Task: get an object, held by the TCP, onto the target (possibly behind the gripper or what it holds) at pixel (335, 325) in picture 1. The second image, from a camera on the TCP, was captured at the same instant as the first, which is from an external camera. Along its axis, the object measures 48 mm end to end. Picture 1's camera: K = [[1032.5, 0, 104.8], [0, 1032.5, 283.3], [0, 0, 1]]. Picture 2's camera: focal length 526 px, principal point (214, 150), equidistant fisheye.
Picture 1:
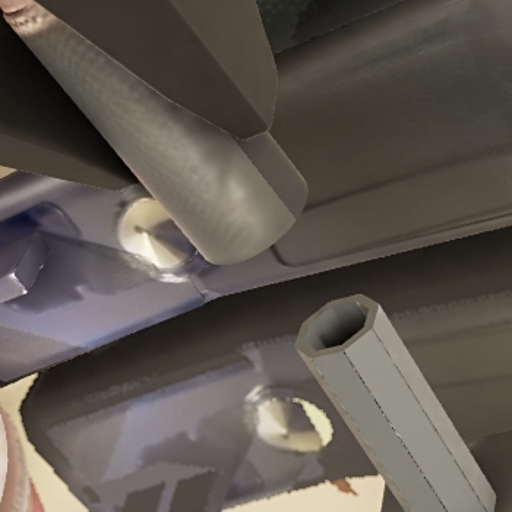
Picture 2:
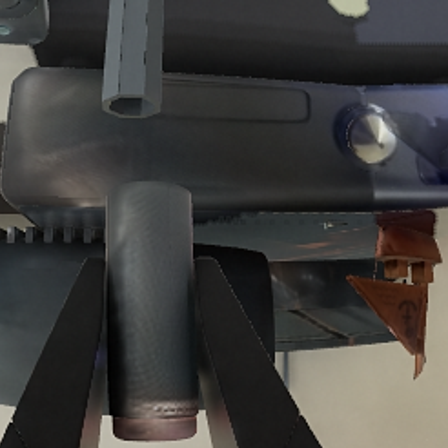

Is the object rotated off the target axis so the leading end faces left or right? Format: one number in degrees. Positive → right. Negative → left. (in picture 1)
+5
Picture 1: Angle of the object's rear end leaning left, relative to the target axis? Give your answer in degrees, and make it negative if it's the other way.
+5
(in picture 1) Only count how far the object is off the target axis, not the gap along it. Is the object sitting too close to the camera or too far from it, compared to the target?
Too far
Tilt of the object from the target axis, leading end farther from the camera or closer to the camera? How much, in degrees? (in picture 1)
6 degrees farther
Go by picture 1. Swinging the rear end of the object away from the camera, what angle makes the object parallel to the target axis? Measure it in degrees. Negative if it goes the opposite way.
+6
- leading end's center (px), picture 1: (252, 217)
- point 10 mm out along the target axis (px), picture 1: (301, 271)
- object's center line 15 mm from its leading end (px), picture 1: (190, 139)
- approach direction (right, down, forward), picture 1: [0.55, 0.74, 0.39]
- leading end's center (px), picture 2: (148, 197)
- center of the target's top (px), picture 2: (131, 106)
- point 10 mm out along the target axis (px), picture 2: (130, 152)
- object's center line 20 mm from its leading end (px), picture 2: (150, 295)
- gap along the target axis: 18.4 mm
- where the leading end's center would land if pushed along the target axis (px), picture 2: (150, 113)
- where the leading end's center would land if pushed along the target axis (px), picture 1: (316, 315)
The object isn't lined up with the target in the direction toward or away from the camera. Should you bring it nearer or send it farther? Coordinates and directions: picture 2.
Nearer
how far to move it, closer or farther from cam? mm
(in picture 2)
closer, 3.3 mm
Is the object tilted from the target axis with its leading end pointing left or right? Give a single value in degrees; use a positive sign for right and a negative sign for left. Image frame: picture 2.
-1
